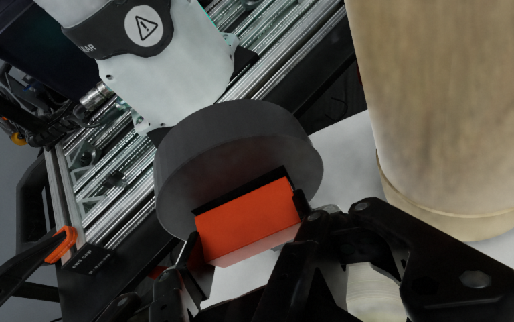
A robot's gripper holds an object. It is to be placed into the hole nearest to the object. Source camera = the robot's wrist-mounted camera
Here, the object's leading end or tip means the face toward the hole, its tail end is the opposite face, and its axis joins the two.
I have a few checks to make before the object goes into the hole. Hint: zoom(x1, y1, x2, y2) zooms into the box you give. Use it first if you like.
zoom(130, 90, 350, 310)
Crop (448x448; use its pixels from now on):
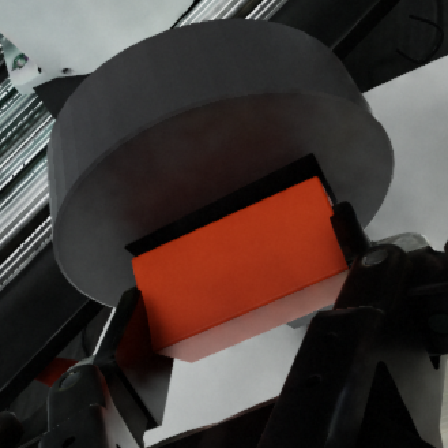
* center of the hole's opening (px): (235,223)
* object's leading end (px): (237,231)
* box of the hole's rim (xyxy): [122, 152, 338, 284]
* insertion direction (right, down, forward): [-0.30, -0.70, 0.65]
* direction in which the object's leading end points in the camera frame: [-0.31, -0.80, 0.52]
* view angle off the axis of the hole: 56°
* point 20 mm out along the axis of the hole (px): (254,278)
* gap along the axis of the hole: 4 mm
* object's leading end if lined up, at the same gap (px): (239,234)
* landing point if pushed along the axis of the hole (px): (233,220)
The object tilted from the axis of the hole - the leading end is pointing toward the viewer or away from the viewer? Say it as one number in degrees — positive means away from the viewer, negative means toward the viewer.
-10
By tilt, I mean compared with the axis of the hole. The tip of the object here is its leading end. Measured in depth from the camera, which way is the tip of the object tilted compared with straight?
Toward the camera
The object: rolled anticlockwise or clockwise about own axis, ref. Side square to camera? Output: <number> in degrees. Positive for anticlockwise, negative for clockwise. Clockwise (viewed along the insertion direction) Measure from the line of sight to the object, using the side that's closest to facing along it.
13
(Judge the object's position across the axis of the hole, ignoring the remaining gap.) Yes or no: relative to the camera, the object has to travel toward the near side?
No
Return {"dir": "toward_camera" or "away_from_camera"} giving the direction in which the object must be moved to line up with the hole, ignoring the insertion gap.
{"dir": "away_from_camera"}
